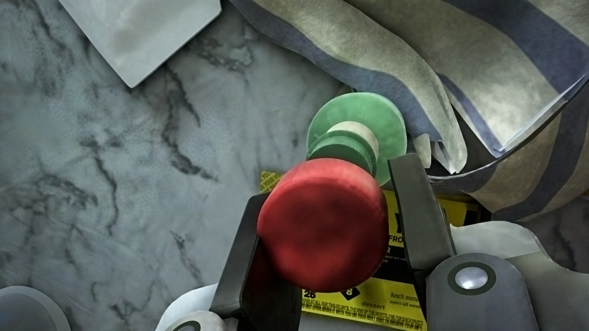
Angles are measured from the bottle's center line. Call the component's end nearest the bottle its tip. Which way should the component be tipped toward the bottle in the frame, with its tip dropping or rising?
dropping

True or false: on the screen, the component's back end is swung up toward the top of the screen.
False
